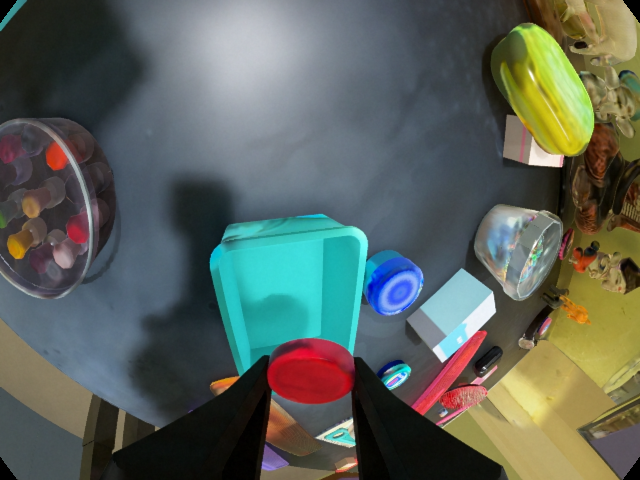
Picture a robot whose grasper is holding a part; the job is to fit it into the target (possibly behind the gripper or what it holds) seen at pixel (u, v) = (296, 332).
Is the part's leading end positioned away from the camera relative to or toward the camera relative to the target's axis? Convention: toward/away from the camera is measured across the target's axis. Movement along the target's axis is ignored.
Toward
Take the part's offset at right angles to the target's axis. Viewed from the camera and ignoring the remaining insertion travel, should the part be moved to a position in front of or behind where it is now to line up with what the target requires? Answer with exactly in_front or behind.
behind
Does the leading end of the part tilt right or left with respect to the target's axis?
Right
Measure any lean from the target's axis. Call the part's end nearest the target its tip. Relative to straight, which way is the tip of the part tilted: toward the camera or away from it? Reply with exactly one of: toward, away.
away
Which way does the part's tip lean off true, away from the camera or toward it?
Away
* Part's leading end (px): (311, 365)
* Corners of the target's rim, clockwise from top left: (215, 252), (361, 233), (344, 374), (252, 395)
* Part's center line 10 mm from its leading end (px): (311, 384)
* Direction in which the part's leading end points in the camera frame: [0.00, -0.44, 0.90]
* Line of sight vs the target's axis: 47°
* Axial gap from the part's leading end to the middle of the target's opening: 26.7 mm
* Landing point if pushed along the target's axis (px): (295, 323)
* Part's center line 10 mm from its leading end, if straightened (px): (319, 383)
